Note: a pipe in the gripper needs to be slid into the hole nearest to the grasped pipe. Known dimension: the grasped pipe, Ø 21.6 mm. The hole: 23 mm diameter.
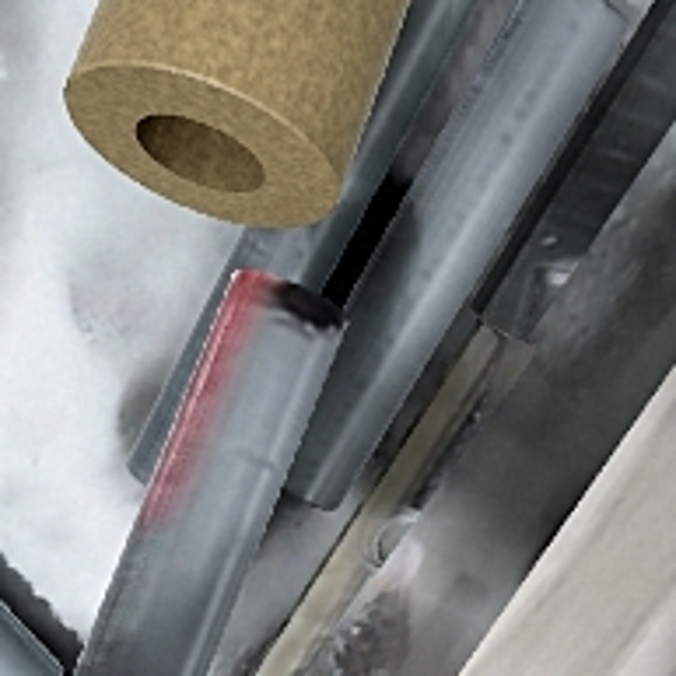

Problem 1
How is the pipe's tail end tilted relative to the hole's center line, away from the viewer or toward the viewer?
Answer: away
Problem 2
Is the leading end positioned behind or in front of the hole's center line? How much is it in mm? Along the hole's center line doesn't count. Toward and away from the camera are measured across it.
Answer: 7.4 mm behind
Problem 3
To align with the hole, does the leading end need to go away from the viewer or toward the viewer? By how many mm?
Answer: 7.4 mm toward
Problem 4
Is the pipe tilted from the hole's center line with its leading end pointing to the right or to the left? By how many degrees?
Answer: 1° right
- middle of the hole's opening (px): (200, 155)
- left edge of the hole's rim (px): (134, 129)
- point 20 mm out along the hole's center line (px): (159, 265)
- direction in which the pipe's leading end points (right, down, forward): [0.37, -0.93, 0.00]
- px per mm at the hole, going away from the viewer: 2.6
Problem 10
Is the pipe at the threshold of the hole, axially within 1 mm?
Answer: no
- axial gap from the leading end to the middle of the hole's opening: 14.6 mm
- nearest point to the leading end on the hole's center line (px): (170, 235)
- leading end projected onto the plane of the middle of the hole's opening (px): (317, 222)
